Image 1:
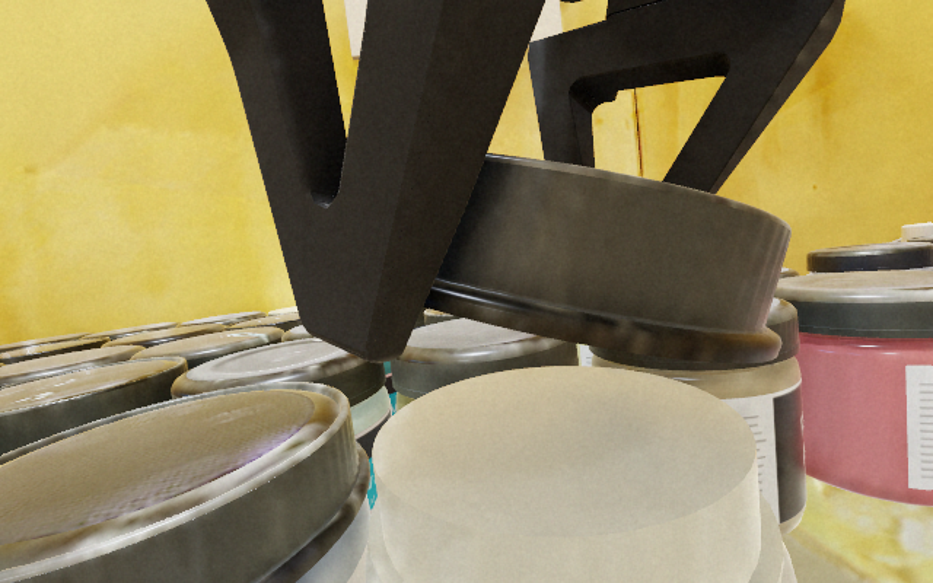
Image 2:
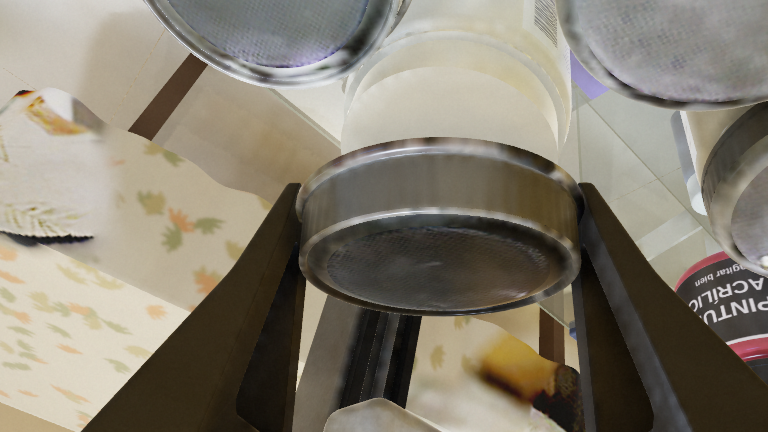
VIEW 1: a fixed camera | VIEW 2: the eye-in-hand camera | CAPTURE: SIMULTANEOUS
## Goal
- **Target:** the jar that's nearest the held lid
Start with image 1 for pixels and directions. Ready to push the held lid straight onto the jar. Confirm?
Not yet. Tilt the held lid's back end 18° left, pivoting on its leading end. Move the held lid 1.0 mm to the near side. Then slide it straight on.
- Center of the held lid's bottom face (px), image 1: (529, 288)
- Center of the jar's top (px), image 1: (545, 416)
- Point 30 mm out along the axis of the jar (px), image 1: (528, 248)
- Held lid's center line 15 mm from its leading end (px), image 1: (548, 202)
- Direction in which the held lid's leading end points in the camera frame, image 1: [-0.18, 0.97, 0.15]
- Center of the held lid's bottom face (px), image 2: (436, 218)
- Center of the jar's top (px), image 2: (445, 161)
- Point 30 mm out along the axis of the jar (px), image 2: (430, 240)
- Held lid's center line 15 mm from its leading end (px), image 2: (436, 273)
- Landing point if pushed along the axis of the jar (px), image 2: (447, 159)
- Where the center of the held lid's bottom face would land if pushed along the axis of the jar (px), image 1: (543, 414)
